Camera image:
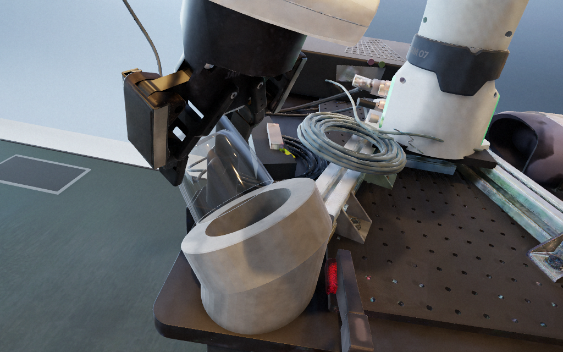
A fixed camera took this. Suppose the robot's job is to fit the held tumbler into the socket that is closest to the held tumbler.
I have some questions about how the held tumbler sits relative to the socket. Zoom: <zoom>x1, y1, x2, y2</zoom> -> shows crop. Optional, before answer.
<zoom>170, 120, 350, 300</zoom>
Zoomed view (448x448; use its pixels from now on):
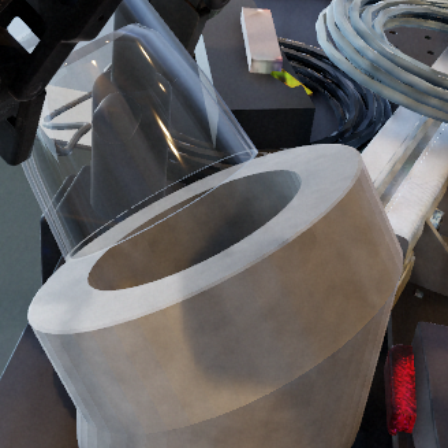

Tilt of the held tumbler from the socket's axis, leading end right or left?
right

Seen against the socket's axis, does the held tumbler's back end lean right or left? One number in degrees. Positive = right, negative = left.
-3

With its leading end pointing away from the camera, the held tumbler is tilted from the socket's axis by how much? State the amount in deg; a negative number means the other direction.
-6

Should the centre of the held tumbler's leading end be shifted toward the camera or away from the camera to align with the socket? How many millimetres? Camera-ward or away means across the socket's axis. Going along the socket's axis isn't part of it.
toward, 11.8 mm

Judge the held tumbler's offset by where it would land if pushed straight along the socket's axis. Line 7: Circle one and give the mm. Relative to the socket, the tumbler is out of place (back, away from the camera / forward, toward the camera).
Back, away from the camera, 11.8 mm

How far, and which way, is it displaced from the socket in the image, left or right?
6.5 mm left

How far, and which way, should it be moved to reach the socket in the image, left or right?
6.5 mm right
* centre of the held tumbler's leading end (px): (162, 202)
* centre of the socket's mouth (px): (194, 225)
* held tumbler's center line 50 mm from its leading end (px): (91, 78)
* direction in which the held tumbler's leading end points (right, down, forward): [0.48, 0.87, 0.12]
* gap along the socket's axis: 9.5 mm
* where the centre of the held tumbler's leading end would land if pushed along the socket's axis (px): (174, 226)
